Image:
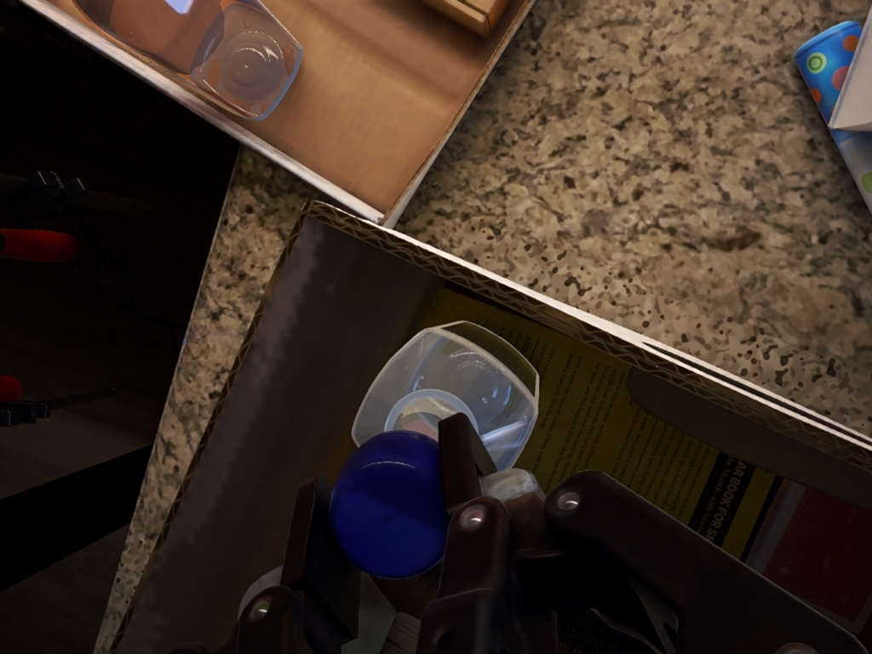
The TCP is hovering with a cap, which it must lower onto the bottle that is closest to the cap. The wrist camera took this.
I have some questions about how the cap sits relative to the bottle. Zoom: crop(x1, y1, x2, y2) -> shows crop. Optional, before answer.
crop(270, 320, 510, 560)
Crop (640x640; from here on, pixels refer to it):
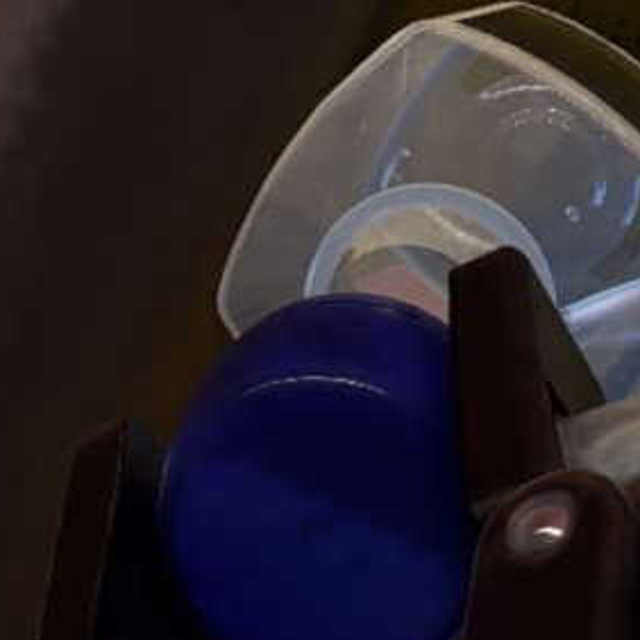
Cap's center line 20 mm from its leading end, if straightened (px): (311, 500)

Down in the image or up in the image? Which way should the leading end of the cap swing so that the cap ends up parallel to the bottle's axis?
Down

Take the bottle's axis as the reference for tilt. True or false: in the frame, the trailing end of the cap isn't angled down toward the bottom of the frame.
False
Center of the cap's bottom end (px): (356, 440)
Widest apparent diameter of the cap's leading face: 316 px
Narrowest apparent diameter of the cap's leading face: 296 px
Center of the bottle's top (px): (405, 340)
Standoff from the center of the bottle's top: 46.6 mm
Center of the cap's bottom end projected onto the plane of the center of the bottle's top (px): (431, 341)

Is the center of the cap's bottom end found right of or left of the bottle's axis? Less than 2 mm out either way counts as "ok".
Right

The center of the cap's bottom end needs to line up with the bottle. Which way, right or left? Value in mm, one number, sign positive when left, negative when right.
3.2
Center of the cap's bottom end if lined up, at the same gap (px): (323, 438)
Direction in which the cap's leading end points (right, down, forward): [0.08, -0.16, 0.98]
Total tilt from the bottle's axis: 8°
